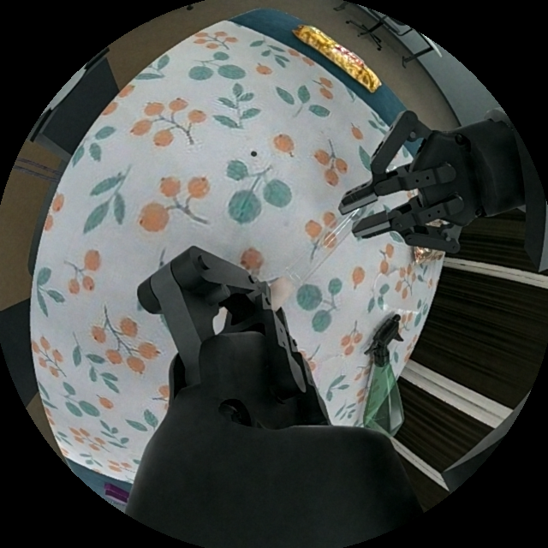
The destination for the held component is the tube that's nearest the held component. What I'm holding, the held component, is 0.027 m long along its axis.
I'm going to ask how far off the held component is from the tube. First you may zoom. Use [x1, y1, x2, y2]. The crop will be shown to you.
[240, 220, 340, 320]
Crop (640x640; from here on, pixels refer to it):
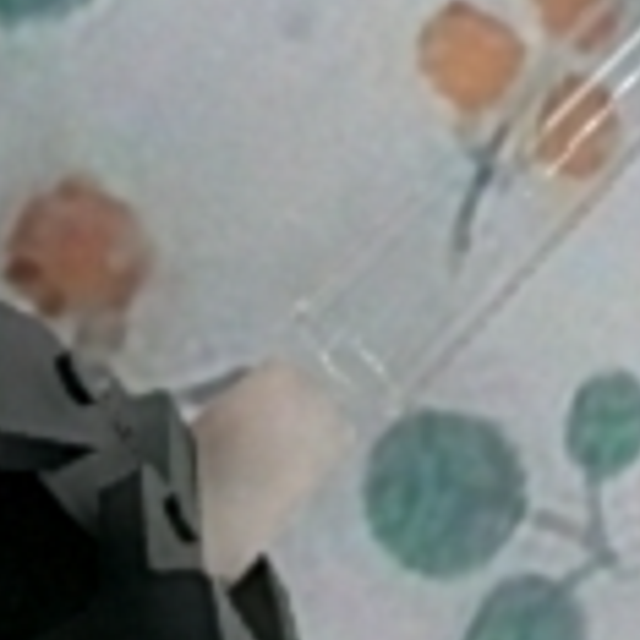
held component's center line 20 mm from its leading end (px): x=202, y=506
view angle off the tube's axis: 77°
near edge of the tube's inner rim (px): x=356, y=352
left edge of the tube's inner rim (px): x=296, y=316
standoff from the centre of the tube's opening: 5.8 mm
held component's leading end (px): x=311, y=400
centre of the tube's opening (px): x=344, y=363
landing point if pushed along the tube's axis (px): x=342, y=368
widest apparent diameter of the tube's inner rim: 135 px
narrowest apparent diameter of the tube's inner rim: 30 px
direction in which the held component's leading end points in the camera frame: [0.70, -0.66, 0.28]

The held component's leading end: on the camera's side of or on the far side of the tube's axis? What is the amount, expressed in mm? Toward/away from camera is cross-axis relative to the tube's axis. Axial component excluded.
Hard to tell from this view: somewhere between 1.0 mm to the camera's side and 13.0 mm to the far side. I'd look again from closer, or from another side.
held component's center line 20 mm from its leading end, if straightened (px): x=203, y=511

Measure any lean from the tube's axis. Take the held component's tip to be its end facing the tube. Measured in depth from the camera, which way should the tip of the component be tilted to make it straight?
Toward the camera

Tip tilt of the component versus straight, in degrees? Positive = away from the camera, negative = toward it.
+7°
